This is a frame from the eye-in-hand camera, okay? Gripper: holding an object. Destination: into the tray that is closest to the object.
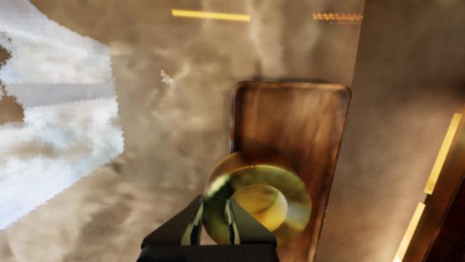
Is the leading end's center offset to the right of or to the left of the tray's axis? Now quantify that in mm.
Left, 28.2 mm
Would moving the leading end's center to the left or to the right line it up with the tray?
Right
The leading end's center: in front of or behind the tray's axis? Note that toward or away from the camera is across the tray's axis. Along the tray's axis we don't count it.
In front
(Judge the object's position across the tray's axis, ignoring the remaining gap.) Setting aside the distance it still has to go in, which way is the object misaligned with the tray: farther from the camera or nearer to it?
Nearer
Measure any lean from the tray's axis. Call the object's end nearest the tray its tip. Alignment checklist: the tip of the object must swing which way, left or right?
right
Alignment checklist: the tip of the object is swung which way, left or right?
left
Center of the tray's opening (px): (278, 195)
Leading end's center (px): (251, 191)
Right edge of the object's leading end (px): (296, 178)
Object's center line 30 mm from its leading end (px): (256, 211)
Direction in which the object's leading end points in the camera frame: [-0.05, -0.29, 0.96]
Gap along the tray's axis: 7.7 mm
